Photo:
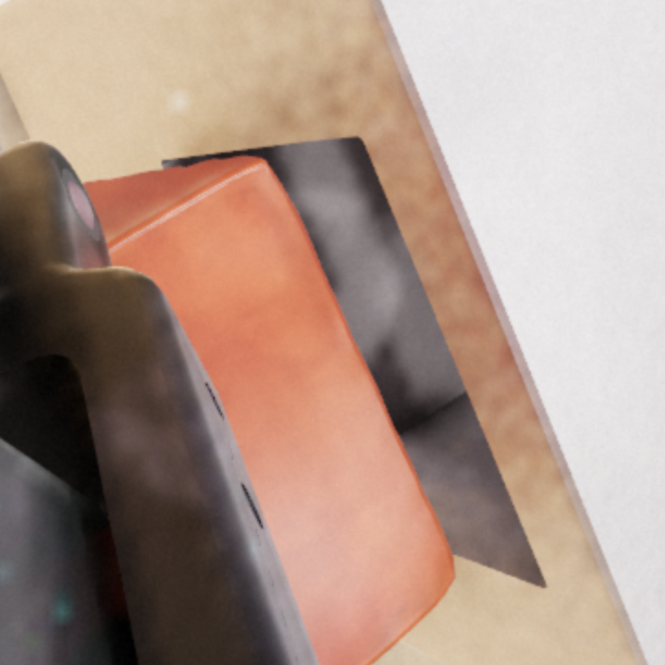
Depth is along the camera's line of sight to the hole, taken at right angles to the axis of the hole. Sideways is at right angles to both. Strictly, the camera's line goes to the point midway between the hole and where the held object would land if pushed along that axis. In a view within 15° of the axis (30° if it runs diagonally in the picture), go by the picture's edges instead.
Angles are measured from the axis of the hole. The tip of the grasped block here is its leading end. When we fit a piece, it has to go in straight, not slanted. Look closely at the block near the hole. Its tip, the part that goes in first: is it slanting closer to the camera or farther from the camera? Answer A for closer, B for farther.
B
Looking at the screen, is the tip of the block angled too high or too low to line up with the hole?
Too high
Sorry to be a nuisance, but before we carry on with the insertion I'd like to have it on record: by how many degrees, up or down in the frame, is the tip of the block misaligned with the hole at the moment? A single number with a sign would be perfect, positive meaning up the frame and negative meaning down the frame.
+3.2°
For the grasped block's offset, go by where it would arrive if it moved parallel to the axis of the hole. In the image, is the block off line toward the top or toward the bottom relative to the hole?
Toward the top
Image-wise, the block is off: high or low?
High
